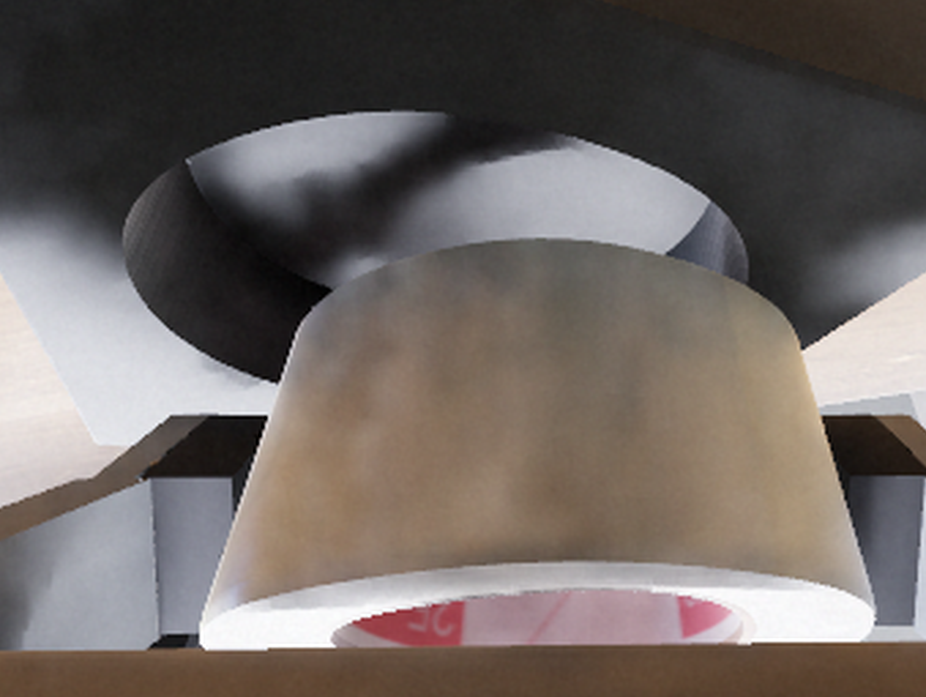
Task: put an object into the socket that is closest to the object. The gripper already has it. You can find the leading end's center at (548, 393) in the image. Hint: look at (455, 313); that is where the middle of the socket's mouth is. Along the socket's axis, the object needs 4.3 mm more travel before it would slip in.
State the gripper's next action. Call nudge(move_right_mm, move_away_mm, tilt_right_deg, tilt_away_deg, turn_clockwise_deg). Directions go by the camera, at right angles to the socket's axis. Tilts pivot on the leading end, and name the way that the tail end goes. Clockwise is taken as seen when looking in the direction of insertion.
nudge(-12.1, -15.1, 2, 7, 0)
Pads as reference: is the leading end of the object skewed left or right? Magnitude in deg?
left, 1°
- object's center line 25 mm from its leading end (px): (546, 609)
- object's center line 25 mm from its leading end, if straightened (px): (550, 614)
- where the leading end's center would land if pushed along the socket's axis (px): (547, 362)
